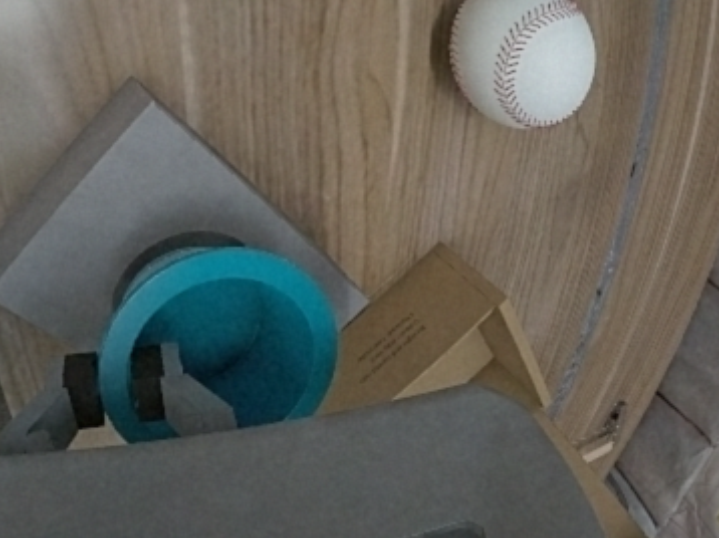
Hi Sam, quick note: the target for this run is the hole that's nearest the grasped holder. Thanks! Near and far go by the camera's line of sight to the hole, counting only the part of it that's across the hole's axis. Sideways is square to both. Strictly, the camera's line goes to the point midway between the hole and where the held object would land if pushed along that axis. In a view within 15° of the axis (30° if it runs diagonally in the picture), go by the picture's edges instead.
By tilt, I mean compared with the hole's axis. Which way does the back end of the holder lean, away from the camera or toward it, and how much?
Toward the camera, 13 degrees.
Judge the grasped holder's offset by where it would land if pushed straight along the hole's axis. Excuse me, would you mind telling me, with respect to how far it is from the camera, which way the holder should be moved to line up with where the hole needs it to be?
Farther from the camera
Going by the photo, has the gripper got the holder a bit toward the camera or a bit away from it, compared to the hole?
A bit toward the camera, 8.2 mm.
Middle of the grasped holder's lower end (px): (193, 318)
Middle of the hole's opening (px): (191, 303)
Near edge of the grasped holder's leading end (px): (162, 254)
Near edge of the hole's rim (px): (162, 239)
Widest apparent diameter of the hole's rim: 160 px
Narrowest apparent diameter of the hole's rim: 128 px
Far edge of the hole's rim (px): (215, 357)
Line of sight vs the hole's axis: 37°
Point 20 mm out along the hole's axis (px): (205, 332)
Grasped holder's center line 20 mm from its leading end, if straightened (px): (208, 351)
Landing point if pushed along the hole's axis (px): (180, 290)
